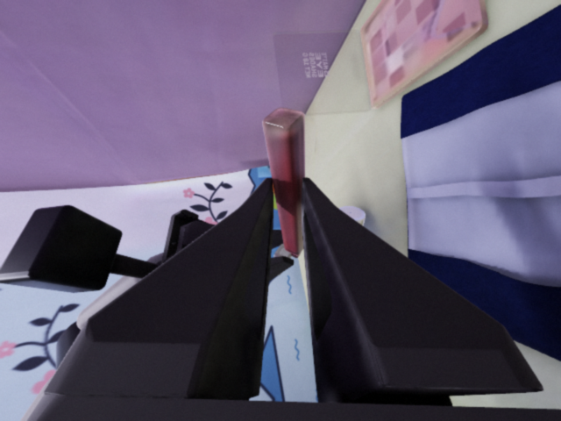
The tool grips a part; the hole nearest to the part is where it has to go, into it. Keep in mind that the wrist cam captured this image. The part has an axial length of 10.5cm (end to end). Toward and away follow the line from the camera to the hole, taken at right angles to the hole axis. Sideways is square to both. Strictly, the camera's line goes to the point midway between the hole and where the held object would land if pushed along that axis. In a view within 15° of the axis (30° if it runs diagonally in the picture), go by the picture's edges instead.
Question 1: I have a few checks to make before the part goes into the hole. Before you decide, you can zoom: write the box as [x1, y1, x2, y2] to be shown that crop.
[240, 200, 340, 300]
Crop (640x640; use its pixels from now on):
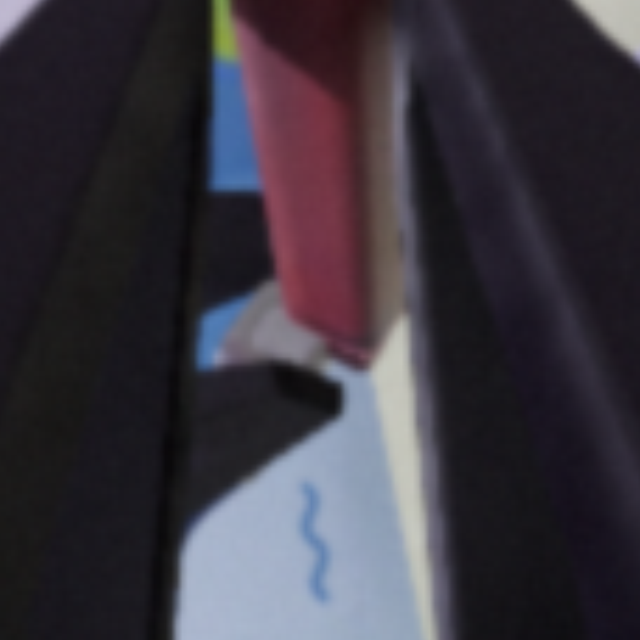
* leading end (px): (355, 344)
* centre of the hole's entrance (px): (284, 337)
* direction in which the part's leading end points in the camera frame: [0.10, 0.62, 0.78]
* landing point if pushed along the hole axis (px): (350, 352)
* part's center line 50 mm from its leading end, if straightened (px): (477, 142)
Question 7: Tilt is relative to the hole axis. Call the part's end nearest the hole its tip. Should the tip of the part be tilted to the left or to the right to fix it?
The tip should be tilted to the left.
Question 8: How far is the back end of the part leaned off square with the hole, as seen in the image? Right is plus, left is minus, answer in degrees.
-16°
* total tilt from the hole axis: 16°
